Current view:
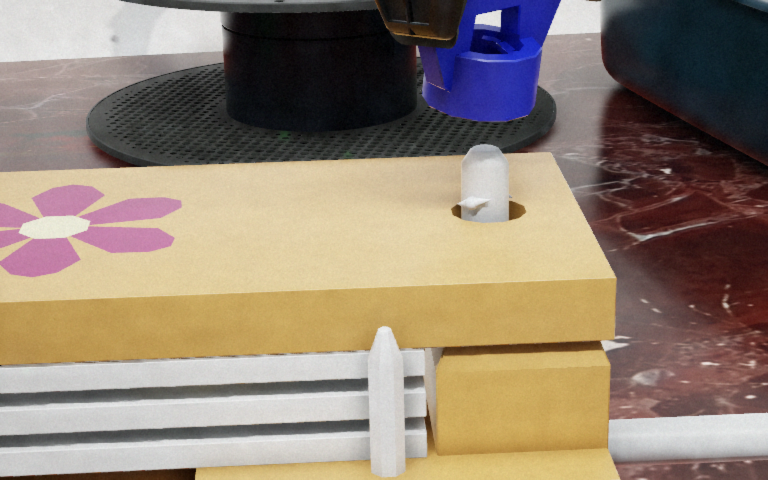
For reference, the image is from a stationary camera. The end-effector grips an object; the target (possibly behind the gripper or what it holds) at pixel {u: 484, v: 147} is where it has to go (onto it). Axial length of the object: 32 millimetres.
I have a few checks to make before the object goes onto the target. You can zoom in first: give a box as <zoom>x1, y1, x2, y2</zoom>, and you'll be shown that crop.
<zoom>350, 0, 610, 260</zoom>
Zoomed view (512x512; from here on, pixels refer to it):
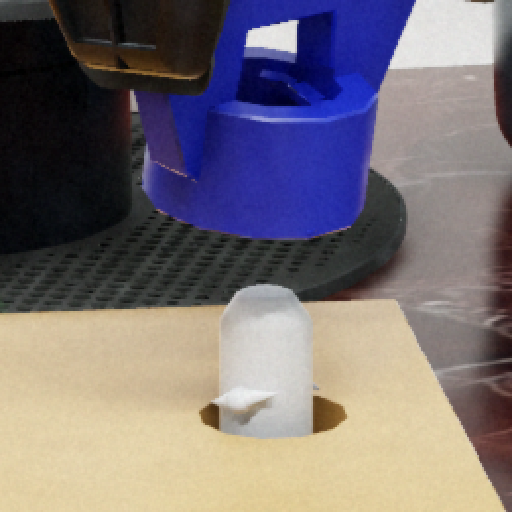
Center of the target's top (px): (265, 290)
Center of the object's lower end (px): (252, 202)
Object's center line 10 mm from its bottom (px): (263, 104)
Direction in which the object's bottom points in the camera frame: [-0.08, 0.90, 0.43]
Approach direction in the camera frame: [0.02, 0.94, 0.34]
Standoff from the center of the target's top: 8.6 mm
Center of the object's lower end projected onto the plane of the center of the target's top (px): (252, 287)

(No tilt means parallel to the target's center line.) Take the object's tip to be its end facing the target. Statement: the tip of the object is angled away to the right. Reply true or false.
false

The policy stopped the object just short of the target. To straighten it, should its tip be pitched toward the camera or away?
Its tip should be pitched toward the camera.

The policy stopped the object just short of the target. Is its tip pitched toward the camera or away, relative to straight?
Its tip is pitched away from the camera.

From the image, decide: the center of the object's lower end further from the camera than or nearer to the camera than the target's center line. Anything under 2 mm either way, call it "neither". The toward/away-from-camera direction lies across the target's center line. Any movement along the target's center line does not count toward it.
neither
